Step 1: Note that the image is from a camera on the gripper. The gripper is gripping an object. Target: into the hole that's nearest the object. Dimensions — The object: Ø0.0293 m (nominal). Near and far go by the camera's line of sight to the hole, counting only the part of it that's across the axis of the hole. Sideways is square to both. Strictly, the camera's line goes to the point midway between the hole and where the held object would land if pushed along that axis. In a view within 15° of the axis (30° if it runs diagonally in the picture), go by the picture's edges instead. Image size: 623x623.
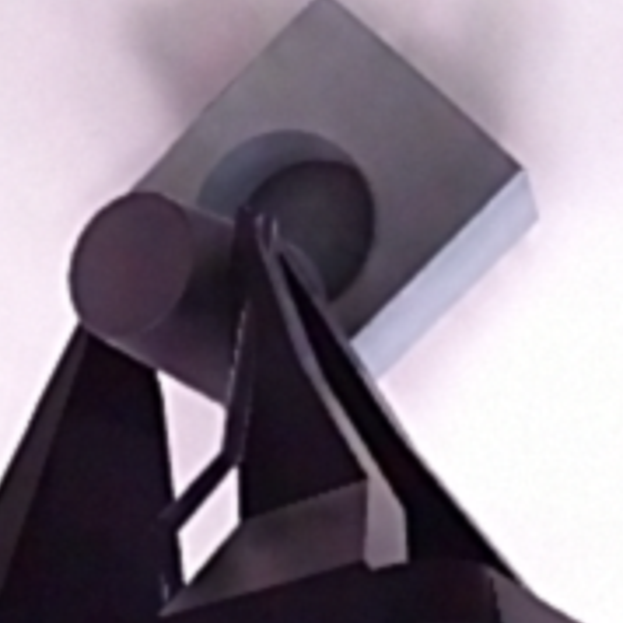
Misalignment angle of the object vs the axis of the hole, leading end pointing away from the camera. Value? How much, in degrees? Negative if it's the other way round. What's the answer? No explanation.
-11
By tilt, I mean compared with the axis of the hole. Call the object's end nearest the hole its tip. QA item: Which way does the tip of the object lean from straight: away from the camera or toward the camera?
The tip leans 11° toward the camera.
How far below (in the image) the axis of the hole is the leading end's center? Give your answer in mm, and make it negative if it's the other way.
+17.4
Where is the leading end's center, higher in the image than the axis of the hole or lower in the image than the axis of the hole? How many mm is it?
Lower, 17.4 mm
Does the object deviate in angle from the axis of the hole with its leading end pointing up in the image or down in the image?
Down
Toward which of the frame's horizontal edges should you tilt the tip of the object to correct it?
Toward the top edge
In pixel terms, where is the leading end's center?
(247, 320)
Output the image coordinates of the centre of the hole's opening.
(280, 223)
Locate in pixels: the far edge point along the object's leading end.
(183, 290)
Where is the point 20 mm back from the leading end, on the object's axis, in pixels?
(183, 290)
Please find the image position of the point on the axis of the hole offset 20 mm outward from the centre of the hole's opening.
(239, 199)
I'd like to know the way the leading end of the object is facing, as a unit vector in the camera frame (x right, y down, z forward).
[0.49, 0.26, 0.83]
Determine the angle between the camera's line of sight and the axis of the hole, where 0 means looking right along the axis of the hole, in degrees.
21°
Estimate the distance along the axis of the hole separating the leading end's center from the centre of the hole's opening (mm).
5.7 mm
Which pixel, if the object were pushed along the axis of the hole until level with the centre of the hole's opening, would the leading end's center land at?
(259, 324)
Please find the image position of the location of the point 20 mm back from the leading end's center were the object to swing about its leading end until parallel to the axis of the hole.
(200, 307)
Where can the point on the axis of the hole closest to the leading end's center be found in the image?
(269, 217)
